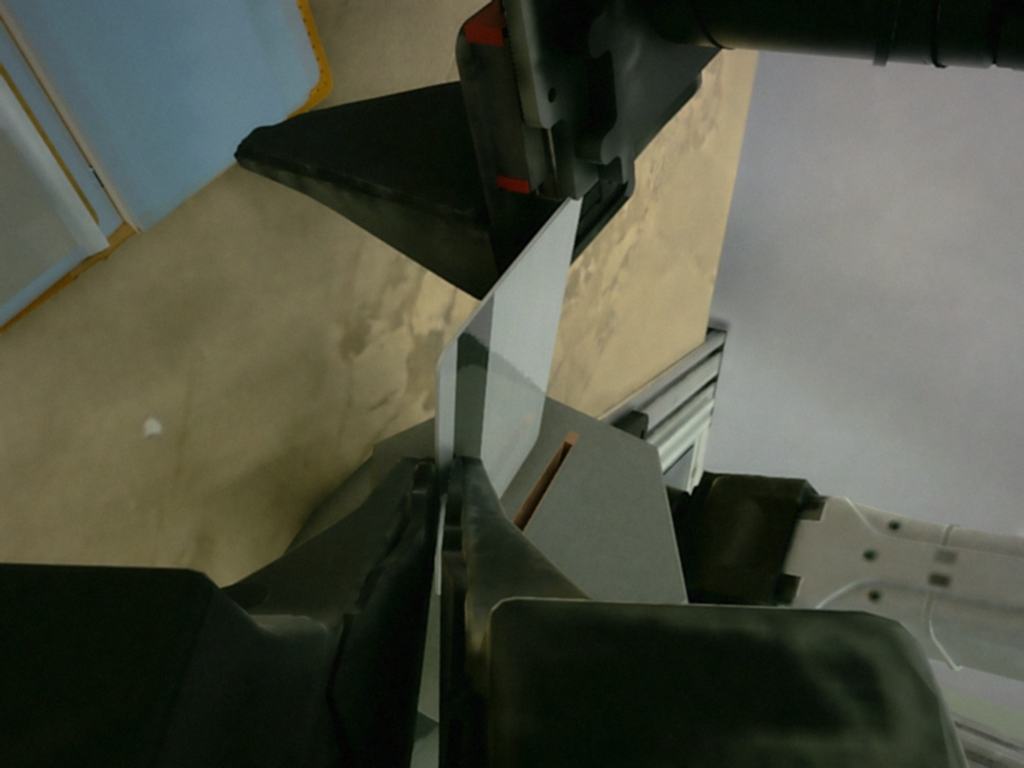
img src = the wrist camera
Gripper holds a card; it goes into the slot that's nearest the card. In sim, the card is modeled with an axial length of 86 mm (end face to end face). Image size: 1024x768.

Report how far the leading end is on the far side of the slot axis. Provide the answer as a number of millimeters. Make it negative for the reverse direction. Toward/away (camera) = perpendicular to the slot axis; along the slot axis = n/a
-2.7

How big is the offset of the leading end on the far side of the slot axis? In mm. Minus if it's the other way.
-2.7

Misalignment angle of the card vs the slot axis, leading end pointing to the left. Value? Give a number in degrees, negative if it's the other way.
-1

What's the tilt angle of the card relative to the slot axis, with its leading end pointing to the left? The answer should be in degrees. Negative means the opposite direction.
-1

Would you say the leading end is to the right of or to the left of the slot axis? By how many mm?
left, 8.6 mm

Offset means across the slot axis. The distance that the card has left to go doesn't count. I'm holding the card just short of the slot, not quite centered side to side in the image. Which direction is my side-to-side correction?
Rightward.

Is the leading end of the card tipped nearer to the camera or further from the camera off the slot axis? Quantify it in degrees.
nearer, 1°

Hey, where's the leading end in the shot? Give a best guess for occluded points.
[490, 512]

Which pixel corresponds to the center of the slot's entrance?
[522, 518]

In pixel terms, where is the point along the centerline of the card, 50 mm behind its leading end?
[504, 389]

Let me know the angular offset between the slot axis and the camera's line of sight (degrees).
29°

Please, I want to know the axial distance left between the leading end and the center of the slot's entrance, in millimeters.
5.0 mm

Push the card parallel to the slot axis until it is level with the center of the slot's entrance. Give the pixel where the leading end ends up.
[489, 521]
